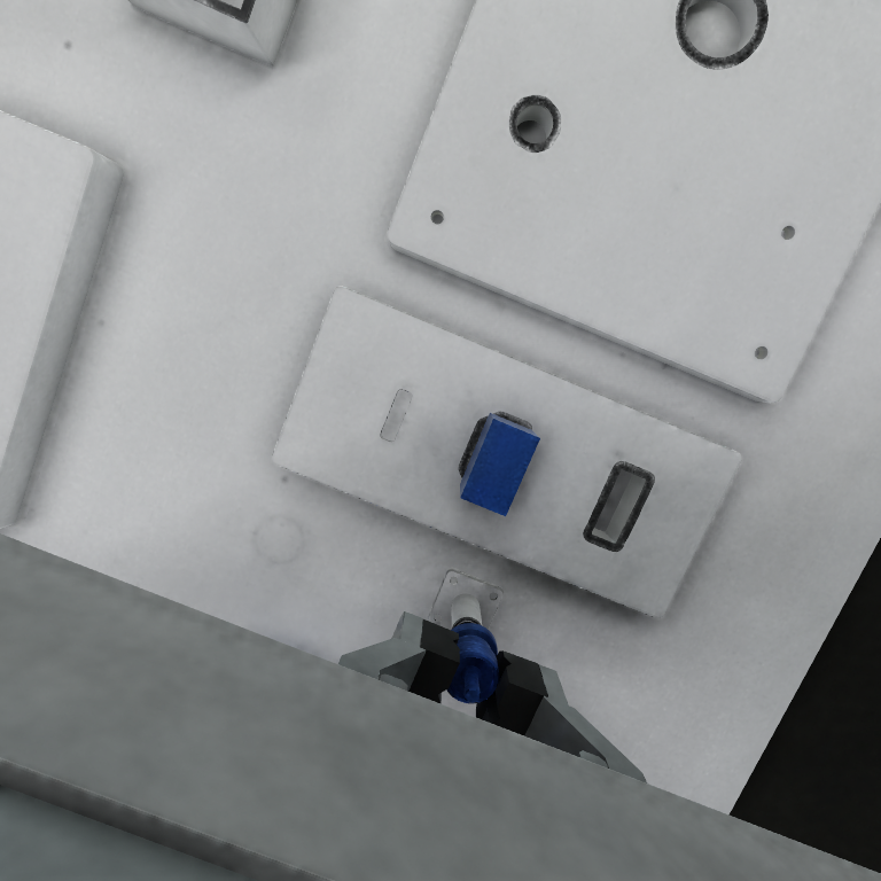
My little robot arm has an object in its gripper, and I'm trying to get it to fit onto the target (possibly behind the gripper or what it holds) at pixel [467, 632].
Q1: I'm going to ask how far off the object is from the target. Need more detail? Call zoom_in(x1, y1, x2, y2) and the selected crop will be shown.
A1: zoom_in(400, 570, 550, 720)
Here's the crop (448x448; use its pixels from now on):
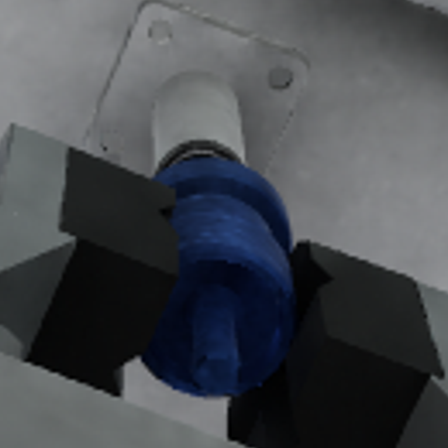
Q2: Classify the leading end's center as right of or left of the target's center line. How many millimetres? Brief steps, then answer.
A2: Leading end at [207, 230], target at [201, 187]
Gap along the axis ≈ 1.4 mm
Pushed straight on, it lands at [206, 222]
Its miss has a component of 3.1 px right
Scale that way ≈ 11.35 px/mm
Offset = 3.1 / 11.35 = 0.3 mm
Answer: right, 0.3 mm
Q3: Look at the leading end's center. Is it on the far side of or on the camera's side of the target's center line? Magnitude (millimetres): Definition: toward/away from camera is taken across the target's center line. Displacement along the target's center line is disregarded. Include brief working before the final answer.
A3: Leading end at [207, 230], target at [201, 187]
Gap along the axis ≈ 1.4 mm
Pushed straight on, it lands at [206, 222]
Its miss has a component of 35.3 px away from the camera
Scale that way ≈ 10.57 px/mm
Offset = 35.3 / 10.57 = 3.3 mm
Answer: far side, 3.3 mm
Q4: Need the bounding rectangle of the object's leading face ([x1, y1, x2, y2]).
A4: [125, 155, 289, 305]
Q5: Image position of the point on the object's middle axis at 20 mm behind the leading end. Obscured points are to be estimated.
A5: [217, 362]
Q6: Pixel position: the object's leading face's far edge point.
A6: [212, 306]
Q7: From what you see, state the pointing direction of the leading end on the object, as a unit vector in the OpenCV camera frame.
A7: [0.01, -0.15, 0.99]
